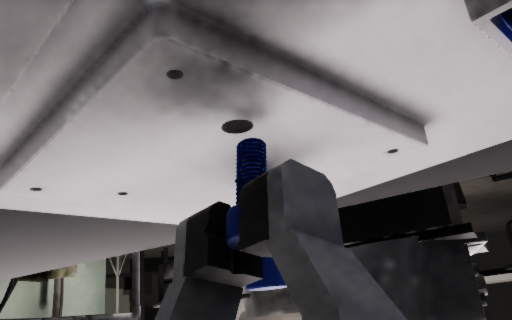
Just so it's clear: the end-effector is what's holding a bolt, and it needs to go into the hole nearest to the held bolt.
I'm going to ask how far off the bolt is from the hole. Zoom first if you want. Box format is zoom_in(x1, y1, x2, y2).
zoom_in(180, 80, 290, 190)
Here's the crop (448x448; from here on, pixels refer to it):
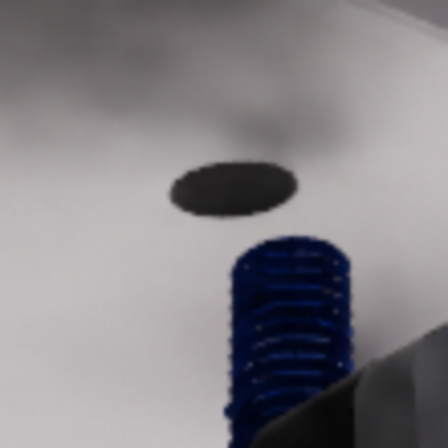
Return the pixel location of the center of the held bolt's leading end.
(290, 266)
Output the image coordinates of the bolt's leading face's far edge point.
(292, 298)
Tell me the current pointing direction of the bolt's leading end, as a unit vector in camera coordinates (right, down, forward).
[-0.01, -0.85, 0.52]
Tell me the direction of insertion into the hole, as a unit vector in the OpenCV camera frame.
[-0.10, -0.93, 0.35]
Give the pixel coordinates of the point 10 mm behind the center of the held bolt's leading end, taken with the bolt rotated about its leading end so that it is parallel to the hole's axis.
(305, 406)
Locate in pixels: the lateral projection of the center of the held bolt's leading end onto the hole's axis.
(241, 280)
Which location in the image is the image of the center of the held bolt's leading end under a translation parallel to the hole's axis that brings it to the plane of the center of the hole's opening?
(281, 176)
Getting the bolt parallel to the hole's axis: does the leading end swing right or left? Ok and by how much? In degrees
Left, 5 degrees
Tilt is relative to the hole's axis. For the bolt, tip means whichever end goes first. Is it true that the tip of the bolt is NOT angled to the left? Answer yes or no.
yes
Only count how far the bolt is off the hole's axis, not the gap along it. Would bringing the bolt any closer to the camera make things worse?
Yes
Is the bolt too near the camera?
Yes
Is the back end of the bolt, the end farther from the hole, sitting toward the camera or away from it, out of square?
Toward the camera
